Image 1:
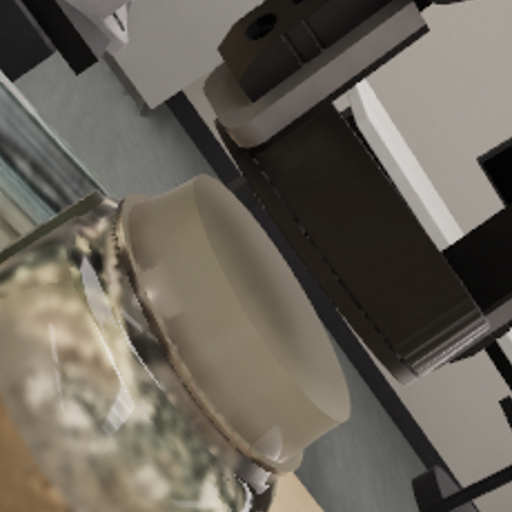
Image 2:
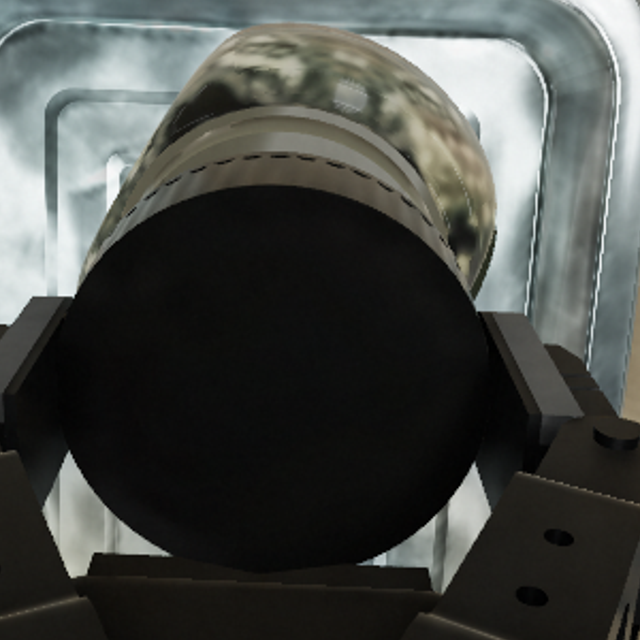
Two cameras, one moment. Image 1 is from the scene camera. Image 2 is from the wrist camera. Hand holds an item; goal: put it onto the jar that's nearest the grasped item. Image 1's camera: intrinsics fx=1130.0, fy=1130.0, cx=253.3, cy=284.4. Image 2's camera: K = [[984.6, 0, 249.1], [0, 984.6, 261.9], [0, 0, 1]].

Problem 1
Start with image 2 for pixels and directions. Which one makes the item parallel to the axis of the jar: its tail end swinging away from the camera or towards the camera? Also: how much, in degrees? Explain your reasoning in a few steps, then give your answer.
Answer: Leading end at (275, 342)
10 mm back along its center line: (273, 369)
If it were straight, that would be at (273, 361)
The difference has a component of 7.7 px away from the camera
At about 6.28 px/mm, that's 7.7 / 6.28 = 1.2 mm
Its tail end leans asin(1.2 / 10) = 7° that way, so its leading end points towards the camera
Answer: towards, 7°

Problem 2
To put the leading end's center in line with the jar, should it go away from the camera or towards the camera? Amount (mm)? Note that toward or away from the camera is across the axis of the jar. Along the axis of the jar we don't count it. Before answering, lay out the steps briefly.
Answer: Image 2: leading end at (275, 342), jar at (277, 294)
Image 1: leading end at (311, 252), jar at (275, 295)
Let g be the gap along the axis, d the offset away from image 2's camera, and s the offset to the right in image 2
s ≈ 0.1 mm
In image 2 it looks 7.8 mm out along the axis: 0.24 g + 0.97 d = 7.8
In image 1 it looks 10.3 mm out along the axis: 0.98 g + 0.17 d - 0.13 s = 10.3
Solving: g = 9.5 mm, d = 5.7 mm
Answer: towards, 5.7 mm
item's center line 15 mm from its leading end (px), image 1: (374, 206)
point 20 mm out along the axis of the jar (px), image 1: (364, 241)
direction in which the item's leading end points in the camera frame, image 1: [-0.80, 0.58, 0.13]
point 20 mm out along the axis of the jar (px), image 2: (275, 327)
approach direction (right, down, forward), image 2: [0.05, -0.21, 0.98]
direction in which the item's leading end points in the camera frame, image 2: [0.05, -0.33, 0.94]
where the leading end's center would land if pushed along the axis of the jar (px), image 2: (276, 326)
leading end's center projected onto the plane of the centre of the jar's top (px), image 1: (270, 277)

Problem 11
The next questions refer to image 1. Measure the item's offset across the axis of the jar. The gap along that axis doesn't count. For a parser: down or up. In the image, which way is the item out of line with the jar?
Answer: up

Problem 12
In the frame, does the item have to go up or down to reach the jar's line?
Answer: It has to go down in the frame.

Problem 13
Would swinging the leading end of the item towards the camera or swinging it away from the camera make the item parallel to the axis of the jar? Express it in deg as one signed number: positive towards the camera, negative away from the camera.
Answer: -5

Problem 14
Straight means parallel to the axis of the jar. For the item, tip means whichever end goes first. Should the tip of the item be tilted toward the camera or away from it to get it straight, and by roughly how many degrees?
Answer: Away from the camera, 5°
